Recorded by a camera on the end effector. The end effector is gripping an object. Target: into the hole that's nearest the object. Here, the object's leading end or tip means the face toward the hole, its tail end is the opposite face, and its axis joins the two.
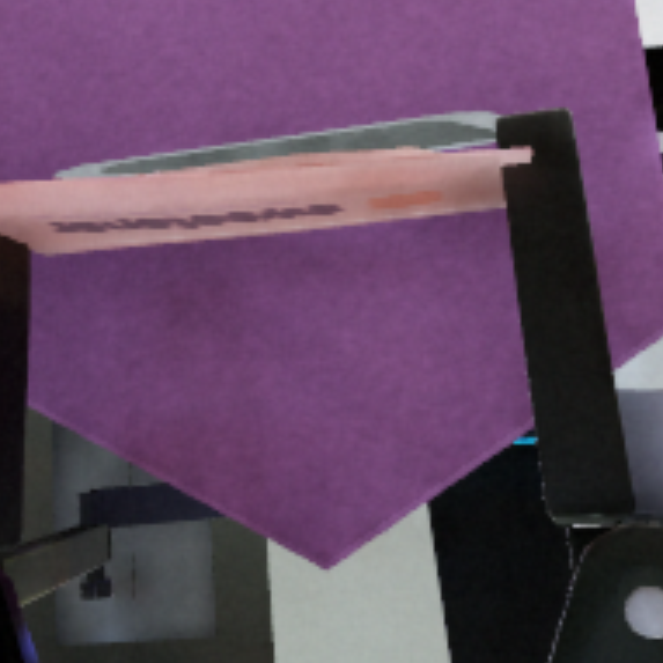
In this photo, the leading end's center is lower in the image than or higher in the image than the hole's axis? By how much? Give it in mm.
Lower, 18 mm
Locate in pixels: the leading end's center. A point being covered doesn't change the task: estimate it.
(270, 232)
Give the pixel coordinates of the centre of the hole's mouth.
(291, 152)
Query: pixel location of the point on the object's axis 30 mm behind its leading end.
(198, 180)
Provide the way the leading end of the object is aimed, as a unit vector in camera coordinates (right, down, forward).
[0.27, 0.23, 0.94]
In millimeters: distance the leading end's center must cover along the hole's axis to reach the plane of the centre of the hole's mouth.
32 mm
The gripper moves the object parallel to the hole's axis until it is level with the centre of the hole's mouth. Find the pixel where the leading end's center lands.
(318, 265)
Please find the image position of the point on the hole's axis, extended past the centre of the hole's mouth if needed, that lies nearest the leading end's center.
(239, 96)
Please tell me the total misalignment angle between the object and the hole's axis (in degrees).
1°
